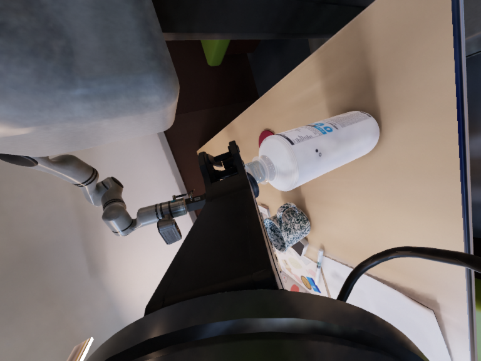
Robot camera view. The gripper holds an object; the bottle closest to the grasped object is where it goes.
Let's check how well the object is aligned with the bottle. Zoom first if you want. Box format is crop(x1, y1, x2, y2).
crop(200, 140, 300, 240)
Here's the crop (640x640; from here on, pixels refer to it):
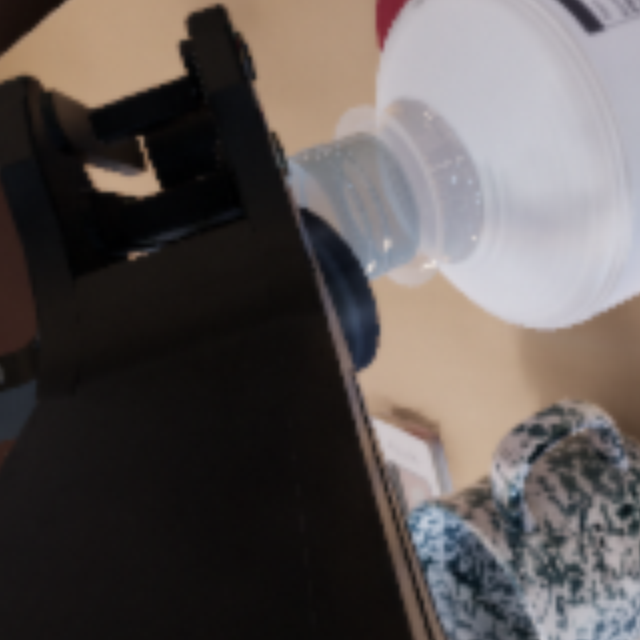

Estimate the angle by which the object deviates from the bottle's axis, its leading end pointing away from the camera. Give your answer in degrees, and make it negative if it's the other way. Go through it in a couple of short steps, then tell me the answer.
If it were straight, the object would be seen about 66° from end-on
It's seen about 58° from end-on
Its rear end leans 66 - 58 = 8° closer to the camera, so its leading end points farther from the camera
So: 8

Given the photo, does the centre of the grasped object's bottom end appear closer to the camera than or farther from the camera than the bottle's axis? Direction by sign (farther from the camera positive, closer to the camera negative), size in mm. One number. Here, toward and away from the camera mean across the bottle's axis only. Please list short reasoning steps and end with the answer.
Leading end at [315, 288], bottle at [306, 227]
Gap along the axis ≈ 4.4 mm
Pushed straight on, it lands at [338, 279]
Its miss has a component of 10.1 px closer to the camera
Scale that way ≈ 2.54 px/mm
Offset = 10.1 / 2.54 = 4.0 mm
So: -4.0

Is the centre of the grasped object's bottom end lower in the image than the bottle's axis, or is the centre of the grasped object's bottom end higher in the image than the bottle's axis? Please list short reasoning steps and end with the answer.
Leading end at [315, 288], bottle at [306, 227]
Gap along the axis ≈ 4.4 mm
Pushed straight on, it lands at [338, 279]
Its miss has a component of 60.1 px down in the image
Scale that way ≈ 5.97 px/mm
Offset = 60.1 / 5.97 = 10.1 mm
So: lower

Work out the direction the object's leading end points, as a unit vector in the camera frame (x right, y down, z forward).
[0.77, -0.40, 0.49]
